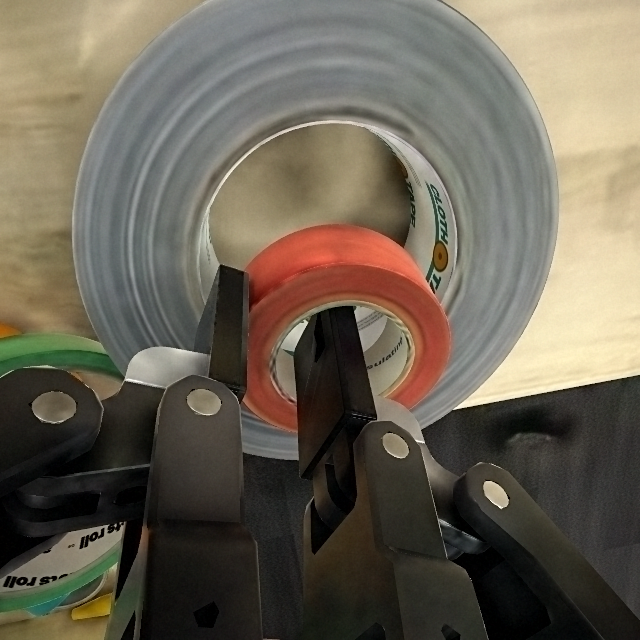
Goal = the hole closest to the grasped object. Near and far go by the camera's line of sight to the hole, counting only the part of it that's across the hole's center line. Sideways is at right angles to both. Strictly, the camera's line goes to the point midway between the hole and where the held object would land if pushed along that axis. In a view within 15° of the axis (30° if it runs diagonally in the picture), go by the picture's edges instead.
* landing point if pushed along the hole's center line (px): [321, 297]
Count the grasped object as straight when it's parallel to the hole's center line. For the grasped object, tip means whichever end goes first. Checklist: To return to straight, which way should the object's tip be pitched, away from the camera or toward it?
The tip should be pitched 11° away from the camera.
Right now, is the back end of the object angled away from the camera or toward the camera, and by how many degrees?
Away from the camera, 11 degrees
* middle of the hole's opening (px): [331, 263]
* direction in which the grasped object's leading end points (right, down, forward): [-0.12, -0.58, 0.81]
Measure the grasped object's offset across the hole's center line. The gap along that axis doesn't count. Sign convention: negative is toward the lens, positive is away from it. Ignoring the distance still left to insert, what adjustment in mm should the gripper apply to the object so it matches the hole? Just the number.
-8.2
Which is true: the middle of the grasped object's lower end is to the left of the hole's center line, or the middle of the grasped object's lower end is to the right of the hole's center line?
left
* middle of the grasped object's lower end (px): [329, 317]
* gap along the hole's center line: 15.0 mm
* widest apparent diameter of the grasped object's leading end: 201 px
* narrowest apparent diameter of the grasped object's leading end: 165 px
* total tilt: 12 deg
